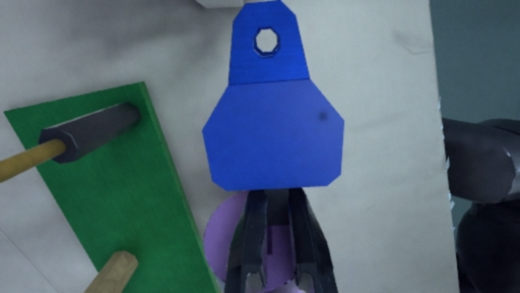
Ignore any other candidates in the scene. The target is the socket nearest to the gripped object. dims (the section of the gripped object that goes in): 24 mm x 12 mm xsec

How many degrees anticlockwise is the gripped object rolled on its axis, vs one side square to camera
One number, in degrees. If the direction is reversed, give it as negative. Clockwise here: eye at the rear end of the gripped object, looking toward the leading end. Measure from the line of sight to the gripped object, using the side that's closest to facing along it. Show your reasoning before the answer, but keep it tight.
Across its leading end, its midline runs from [267, 210] to [288, 210]
Square to the camera, that would run from [267, 211] to [288, 209]
So it's rolled about 1° clockwise
=> -1
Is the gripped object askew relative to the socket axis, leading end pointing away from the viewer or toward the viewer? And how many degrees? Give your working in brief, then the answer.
If it were straight, the gripped object would be seen about 34° from end-on
It's seen about 50° from end-on
Its rear end leans 50 - 34 = 16° away from the viewer, so its leading end points toward the viewer
=> toward, 16°
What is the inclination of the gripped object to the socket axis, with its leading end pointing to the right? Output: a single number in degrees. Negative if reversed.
-1
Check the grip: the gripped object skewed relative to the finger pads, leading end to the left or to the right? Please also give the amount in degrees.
0°
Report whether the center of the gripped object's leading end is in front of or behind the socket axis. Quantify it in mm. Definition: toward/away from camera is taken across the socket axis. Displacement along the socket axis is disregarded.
behind, 6.9 mm
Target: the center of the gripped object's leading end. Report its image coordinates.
[278, 210]
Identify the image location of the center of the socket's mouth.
[258, 230]
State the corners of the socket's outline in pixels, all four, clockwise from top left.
[245, 210], [271, 209], [272, 254], [242, 255]
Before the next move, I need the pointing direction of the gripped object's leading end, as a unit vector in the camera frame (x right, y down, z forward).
[0.09, 0.90, 0.43]
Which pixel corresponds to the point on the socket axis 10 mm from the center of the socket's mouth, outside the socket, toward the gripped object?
[256, 220]
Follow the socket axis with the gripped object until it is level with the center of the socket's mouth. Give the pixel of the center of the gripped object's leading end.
[278, 217]
